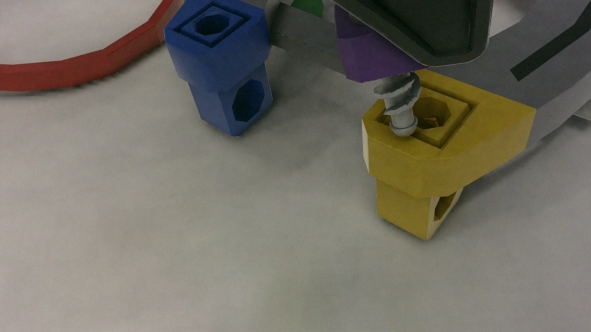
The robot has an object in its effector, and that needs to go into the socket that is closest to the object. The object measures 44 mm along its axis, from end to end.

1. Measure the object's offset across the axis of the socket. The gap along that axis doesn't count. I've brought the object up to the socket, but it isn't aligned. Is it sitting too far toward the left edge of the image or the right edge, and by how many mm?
The left edge, 5.3 mm
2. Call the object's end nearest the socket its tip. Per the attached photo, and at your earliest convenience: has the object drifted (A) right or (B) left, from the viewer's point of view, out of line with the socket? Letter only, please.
B
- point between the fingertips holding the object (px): (400, 26)
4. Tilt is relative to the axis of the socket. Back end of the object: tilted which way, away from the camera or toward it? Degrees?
Away from the camera, 7°
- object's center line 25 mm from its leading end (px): (388, 45)
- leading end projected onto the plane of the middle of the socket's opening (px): (404, 136)
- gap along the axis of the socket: 2.2 mm
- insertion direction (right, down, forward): [0.13, 0.65, 0.75]
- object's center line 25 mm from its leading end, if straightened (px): (407, 51)
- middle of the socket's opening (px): (426, 110)
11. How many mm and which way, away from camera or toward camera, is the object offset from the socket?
9.9 mm toward the camera.
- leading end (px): (404, 130)
